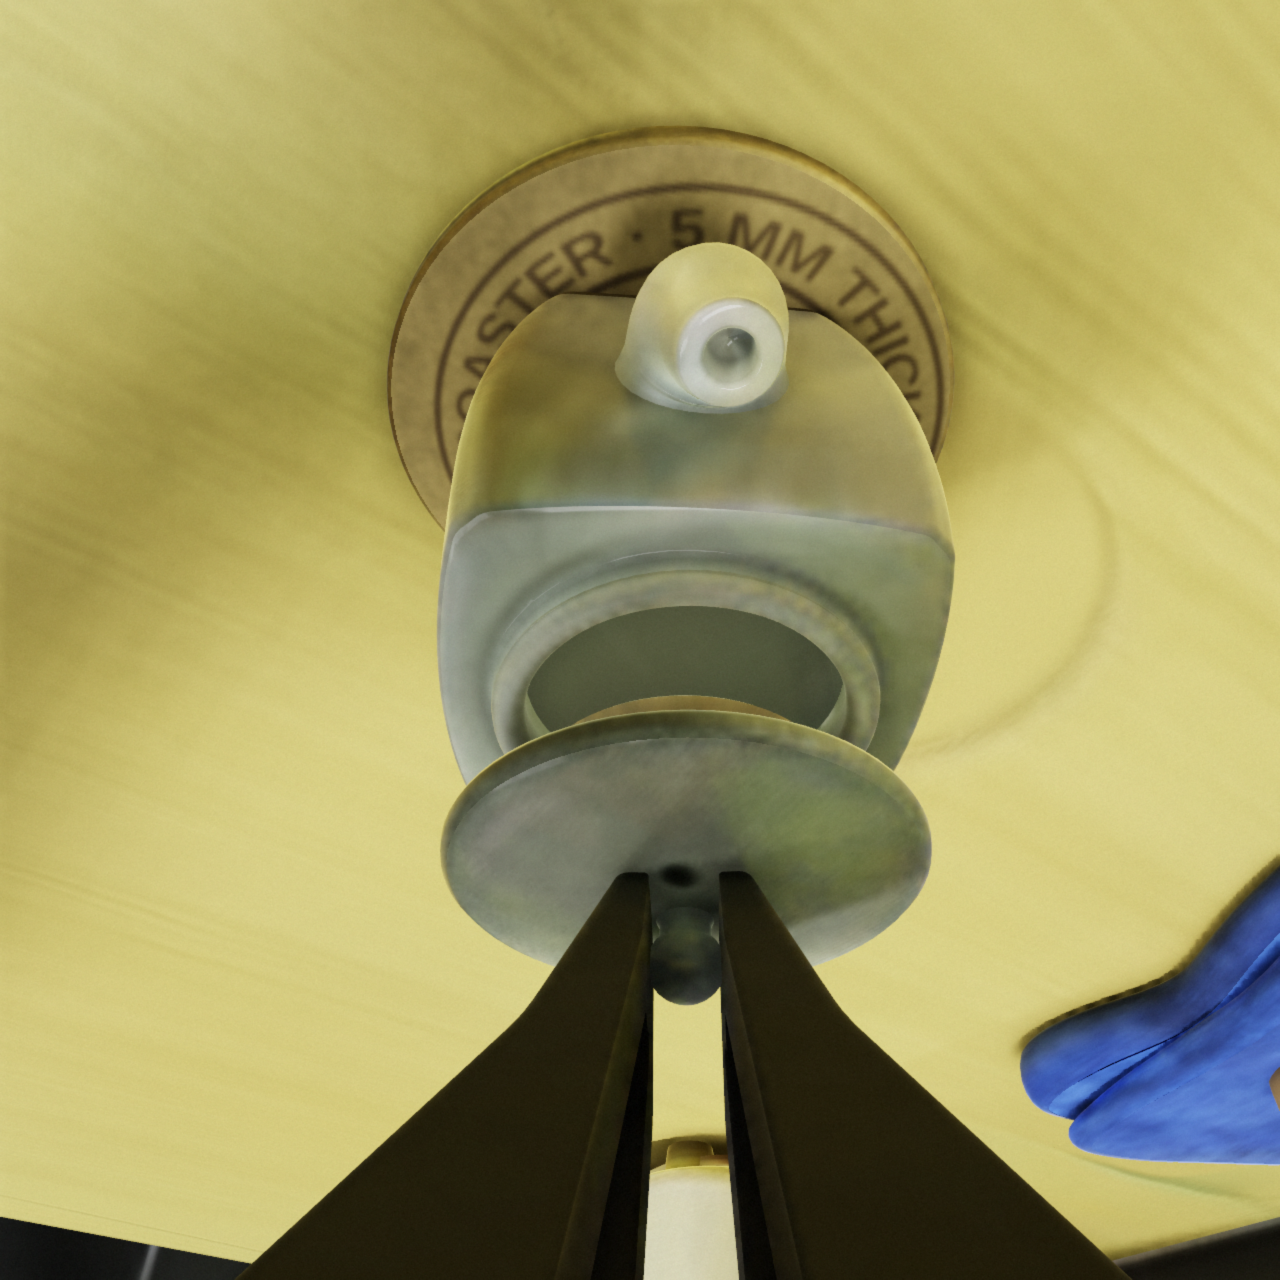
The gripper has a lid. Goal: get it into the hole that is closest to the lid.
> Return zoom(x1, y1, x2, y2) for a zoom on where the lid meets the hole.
zoom(460, 580, 1030, 1150)
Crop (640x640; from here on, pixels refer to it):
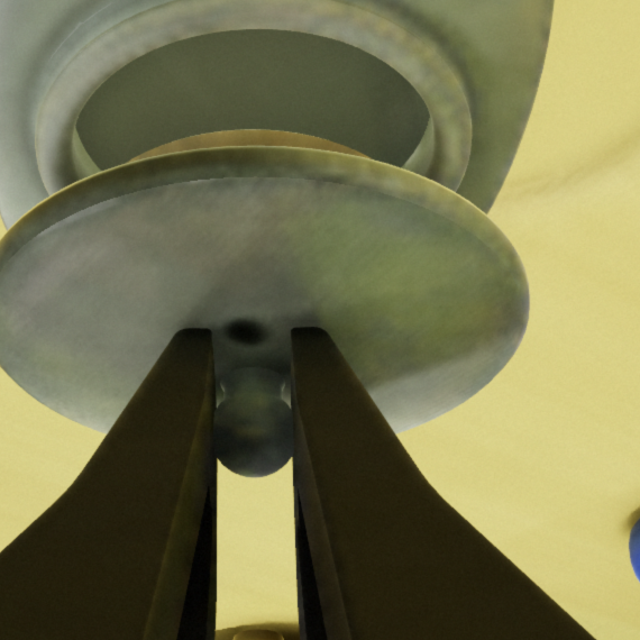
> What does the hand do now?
Shift the lid 3.2 mm toward the viewer. Then push it straight in.
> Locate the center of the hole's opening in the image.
(254, 167)
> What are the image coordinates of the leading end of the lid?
(249, 234)
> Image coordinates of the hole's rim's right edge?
(441, 162)
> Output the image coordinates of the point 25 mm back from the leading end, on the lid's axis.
(254, 454)
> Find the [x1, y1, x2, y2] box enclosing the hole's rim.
[68, 34, 440, 274]
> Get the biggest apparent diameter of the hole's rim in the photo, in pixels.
372 px
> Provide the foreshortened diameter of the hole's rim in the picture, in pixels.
239 px
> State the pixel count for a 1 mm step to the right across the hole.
9.1
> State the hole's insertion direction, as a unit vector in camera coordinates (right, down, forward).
[0.01, -0.71, 0.70]
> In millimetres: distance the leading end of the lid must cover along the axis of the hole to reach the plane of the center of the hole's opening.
6.7 mm
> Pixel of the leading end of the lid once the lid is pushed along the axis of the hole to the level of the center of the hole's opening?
(248, 185)
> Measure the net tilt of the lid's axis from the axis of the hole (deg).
2°
